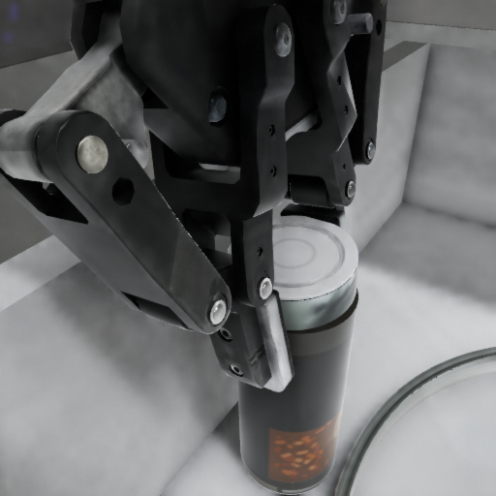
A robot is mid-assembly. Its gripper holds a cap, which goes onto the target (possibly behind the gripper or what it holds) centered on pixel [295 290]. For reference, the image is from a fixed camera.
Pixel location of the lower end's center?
(292, 283)
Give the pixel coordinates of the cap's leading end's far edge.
(294, 245)
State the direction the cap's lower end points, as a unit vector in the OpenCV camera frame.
[0.08, 0.79, 0.61]
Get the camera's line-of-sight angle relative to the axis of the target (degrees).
51°
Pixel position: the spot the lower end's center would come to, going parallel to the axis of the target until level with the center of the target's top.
(292, 289)
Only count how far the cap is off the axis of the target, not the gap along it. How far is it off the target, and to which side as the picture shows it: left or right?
1.0 mm to the left
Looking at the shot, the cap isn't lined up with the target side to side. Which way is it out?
Left
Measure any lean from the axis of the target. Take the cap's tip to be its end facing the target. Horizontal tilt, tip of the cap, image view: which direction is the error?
Right
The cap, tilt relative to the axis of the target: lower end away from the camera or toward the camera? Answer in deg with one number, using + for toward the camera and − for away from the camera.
-4
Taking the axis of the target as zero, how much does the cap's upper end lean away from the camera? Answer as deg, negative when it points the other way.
-4
